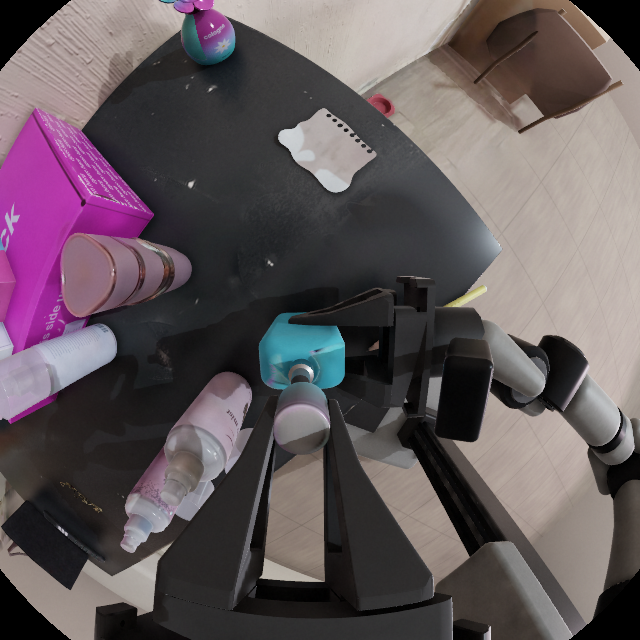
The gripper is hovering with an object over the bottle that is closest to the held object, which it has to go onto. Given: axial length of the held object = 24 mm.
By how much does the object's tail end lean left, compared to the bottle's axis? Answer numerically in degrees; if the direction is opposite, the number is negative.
0

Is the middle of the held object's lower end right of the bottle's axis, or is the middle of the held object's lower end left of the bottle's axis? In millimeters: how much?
Right, 2 mm

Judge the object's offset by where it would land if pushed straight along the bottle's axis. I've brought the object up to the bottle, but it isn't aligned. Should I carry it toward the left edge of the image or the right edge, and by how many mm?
The left edge, 2 mm

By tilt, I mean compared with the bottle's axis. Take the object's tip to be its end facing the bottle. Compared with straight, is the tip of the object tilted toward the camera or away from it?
The tip is tilted 5° away from the camera.

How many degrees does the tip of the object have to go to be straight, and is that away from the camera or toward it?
5°, toward the camera

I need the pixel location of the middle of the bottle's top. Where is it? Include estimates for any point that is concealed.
(300, 384)

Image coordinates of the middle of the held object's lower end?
(302, 404)

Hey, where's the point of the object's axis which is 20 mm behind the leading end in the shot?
(301, 426)

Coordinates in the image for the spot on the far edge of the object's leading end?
(301, 426)

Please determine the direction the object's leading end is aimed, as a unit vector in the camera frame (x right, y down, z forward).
[-0.04, -0.10, 0.99]

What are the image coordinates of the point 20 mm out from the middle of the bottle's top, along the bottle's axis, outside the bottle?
(299, 402)

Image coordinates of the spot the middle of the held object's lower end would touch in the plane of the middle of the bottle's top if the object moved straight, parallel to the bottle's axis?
(303, 382)
